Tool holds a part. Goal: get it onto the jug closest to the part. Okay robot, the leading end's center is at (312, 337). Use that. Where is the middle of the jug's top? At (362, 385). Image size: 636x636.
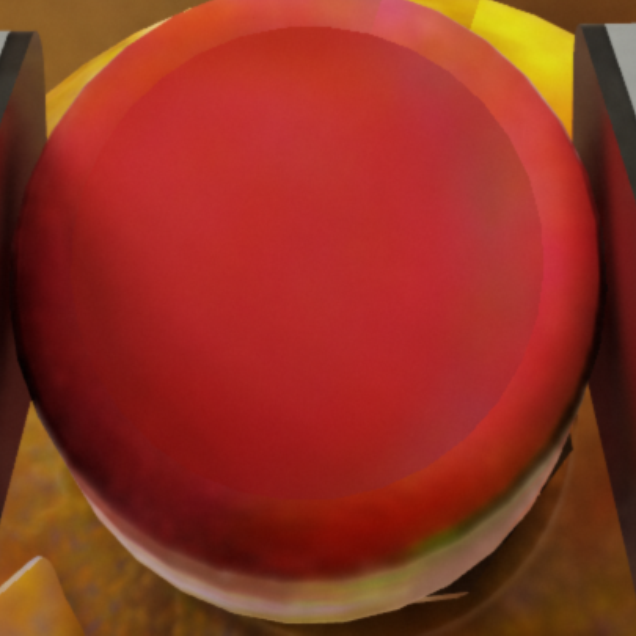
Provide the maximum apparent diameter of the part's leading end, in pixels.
546 px
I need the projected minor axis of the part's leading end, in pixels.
531 px
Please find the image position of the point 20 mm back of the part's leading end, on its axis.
(308, 259)
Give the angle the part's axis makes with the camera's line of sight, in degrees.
13°
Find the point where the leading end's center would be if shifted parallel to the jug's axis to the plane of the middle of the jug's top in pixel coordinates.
(313, 352)
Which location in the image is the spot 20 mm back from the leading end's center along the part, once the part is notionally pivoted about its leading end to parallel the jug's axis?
(310, 293)
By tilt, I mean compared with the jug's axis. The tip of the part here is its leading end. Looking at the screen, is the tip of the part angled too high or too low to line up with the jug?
Too low
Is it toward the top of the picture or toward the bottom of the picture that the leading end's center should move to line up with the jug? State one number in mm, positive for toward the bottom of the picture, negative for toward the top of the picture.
2.2
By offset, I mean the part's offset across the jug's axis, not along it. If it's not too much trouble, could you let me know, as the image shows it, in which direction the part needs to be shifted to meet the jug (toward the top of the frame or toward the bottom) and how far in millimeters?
Toward the bottom of the frame, 2.2 mm
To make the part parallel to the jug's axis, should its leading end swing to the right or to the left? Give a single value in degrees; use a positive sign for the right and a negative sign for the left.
0
